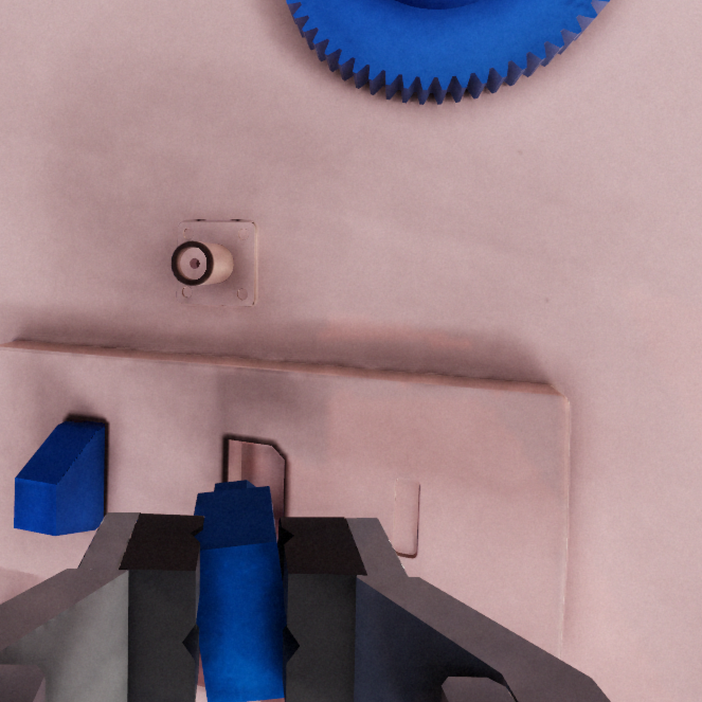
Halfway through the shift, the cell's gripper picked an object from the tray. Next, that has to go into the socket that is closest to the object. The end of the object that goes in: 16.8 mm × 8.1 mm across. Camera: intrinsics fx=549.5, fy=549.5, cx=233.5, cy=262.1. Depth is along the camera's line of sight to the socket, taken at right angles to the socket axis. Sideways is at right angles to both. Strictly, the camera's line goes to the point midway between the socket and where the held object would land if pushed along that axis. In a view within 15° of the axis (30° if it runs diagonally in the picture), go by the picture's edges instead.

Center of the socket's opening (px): (254, 494)
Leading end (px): (242, 526)
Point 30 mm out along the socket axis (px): (204, 581)
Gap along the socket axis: 10 mm
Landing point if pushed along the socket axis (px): (255, 503)
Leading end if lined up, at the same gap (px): (241, 516)

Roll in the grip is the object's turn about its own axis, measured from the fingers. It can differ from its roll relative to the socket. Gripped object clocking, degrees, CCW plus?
+8°

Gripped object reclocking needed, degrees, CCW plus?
-8°

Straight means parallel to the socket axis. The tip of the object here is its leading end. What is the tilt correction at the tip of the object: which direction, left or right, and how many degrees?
Right, 14°

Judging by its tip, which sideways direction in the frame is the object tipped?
Left

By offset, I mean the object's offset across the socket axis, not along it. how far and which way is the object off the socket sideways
1 mm right

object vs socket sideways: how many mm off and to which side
1 mm, right

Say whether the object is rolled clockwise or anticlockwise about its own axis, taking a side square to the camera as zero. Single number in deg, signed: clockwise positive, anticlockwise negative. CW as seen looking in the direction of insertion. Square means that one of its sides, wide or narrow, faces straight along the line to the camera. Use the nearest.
-8

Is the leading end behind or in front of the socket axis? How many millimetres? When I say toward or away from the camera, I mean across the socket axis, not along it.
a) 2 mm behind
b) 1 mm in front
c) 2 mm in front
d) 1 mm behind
a

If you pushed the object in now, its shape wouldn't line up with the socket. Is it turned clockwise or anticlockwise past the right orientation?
It's turned anticlockwise past it.

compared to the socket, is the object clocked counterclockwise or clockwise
counterclockwise
